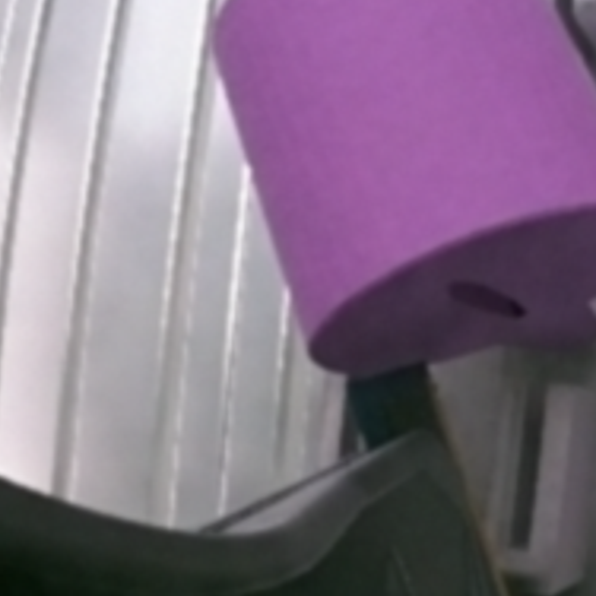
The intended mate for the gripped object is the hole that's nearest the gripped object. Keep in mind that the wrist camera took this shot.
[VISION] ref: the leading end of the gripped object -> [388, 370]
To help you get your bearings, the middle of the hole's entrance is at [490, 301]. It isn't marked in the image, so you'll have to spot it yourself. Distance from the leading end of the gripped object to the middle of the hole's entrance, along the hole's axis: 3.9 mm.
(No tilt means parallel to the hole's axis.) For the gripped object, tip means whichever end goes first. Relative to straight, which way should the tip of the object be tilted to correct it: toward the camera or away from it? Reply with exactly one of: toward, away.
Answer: away
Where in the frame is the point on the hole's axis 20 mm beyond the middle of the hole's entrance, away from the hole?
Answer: [538, 429]
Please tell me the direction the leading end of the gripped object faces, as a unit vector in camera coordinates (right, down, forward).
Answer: [-0.34, -0.94, 0.02]
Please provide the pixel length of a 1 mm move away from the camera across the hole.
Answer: 2.0
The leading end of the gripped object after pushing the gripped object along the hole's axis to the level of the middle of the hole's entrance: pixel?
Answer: [380, 347]
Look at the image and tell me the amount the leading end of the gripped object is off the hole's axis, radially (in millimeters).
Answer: 17.8
